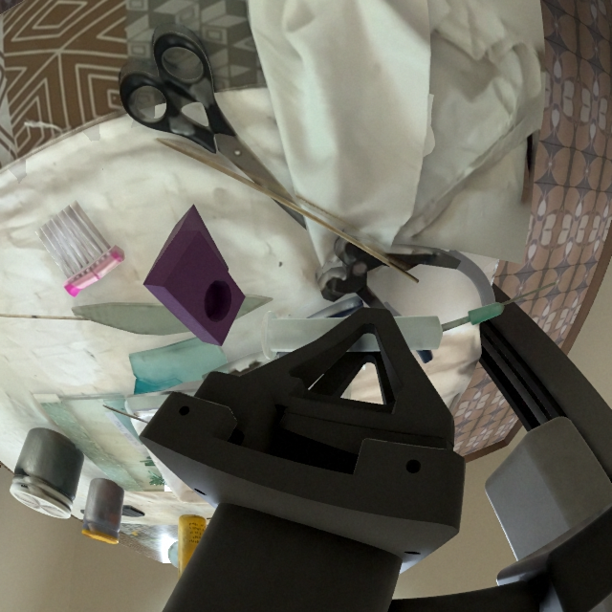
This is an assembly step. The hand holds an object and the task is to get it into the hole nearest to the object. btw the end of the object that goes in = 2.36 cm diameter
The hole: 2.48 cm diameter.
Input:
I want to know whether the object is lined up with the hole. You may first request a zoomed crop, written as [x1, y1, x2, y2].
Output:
[130, 160, 510, 540]
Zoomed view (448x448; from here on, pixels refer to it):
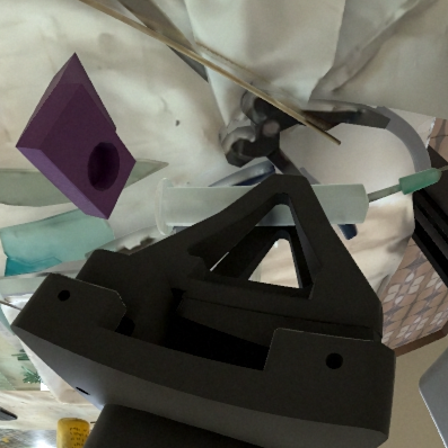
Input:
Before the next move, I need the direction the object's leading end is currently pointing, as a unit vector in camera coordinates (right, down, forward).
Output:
[-0.98, 0.03, 0.21]
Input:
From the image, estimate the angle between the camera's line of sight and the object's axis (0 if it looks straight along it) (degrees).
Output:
71 deg
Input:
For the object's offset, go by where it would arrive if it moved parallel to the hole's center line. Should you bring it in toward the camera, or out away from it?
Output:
Out away from it
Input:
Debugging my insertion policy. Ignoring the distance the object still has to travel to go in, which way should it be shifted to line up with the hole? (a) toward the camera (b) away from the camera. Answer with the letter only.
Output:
b
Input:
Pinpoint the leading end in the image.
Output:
[163, 206]
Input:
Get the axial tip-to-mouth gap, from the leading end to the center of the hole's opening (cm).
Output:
4.18 cm
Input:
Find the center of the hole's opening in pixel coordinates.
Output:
[104, 166]
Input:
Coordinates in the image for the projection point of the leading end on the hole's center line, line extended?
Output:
[178, 176]
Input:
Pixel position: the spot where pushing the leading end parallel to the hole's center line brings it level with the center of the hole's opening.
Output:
[89, 192]
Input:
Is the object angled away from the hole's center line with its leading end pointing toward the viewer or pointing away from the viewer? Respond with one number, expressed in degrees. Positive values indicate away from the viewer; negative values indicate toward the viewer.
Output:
-11
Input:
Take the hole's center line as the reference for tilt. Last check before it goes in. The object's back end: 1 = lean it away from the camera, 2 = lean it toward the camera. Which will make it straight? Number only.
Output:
2
